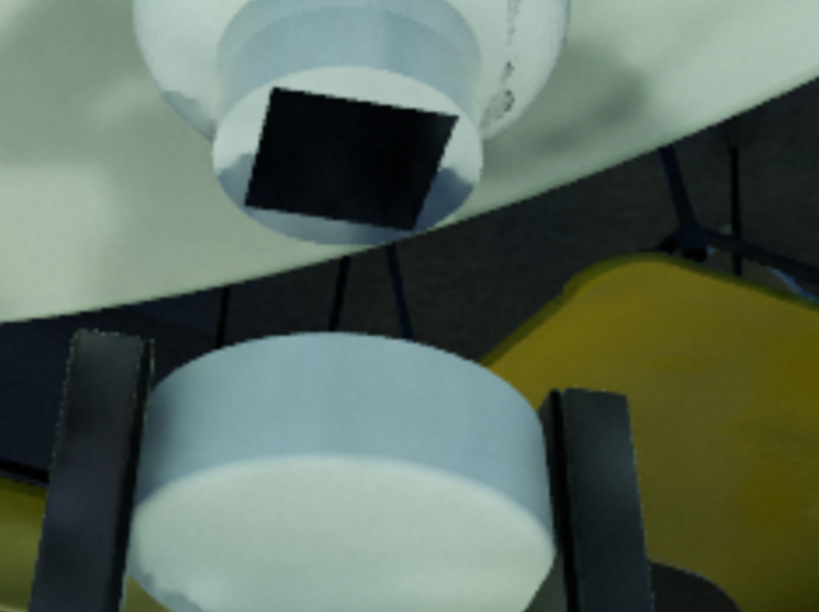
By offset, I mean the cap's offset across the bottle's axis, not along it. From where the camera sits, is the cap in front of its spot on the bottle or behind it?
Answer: behind

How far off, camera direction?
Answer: 2.1 mm too far from the camera.

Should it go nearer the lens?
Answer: Yes
